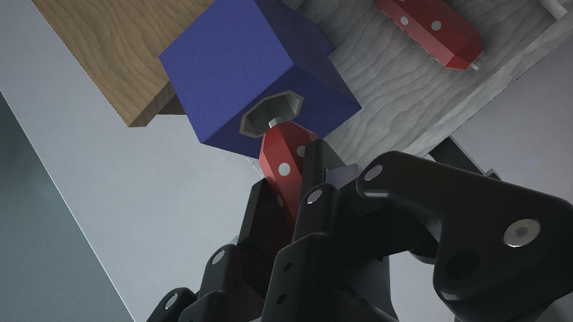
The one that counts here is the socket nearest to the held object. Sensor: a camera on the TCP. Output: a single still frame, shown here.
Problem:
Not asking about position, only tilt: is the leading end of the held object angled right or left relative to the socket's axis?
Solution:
right

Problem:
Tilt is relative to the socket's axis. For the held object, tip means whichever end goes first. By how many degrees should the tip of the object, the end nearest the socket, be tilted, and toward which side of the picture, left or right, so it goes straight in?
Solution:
4° to the left

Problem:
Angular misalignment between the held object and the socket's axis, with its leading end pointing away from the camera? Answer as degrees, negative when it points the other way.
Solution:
-5

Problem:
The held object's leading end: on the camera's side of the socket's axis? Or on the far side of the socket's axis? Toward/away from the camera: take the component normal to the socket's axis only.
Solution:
camera's side

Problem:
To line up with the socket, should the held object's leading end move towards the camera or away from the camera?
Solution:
away

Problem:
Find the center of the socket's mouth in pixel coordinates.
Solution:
(271, 115)

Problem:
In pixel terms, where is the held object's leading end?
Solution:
(274, 120)

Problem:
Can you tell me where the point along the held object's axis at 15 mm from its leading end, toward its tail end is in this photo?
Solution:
(290, 155)

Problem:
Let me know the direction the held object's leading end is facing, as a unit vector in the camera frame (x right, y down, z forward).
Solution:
[-0.40, -0.86, 0.31]

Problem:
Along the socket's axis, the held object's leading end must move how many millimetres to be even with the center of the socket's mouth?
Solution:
4.2 mm

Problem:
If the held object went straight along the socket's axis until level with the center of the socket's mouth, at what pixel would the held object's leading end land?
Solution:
(269, 112)

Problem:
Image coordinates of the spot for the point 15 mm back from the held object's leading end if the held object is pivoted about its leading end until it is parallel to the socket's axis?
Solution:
(293, 152)
